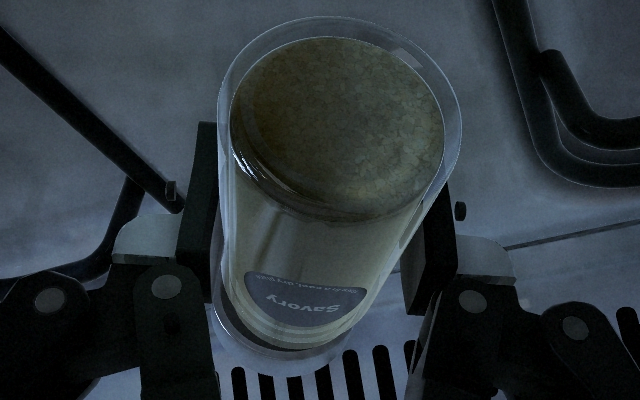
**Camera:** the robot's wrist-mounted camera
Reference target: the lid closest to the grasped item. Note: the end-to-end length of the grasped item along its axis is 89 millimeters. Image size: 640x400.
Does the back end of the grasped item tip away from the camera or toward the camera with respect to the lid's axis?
Toward
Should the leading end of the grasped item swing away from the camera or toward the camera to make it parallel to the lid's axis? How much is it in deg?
9° toward
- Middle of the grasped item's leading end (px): (296, 283)
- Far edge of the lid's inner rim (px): (299, 233)
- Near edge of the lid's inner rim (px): (273, 349)
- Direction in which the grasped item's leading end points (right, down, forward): [-0.12, 0.46, 0.88]
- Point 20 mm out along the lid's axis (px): (294, 252)
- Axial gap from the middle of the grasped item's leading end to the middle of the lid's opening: 3 mm
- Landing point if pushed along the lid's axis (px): (295, 289)
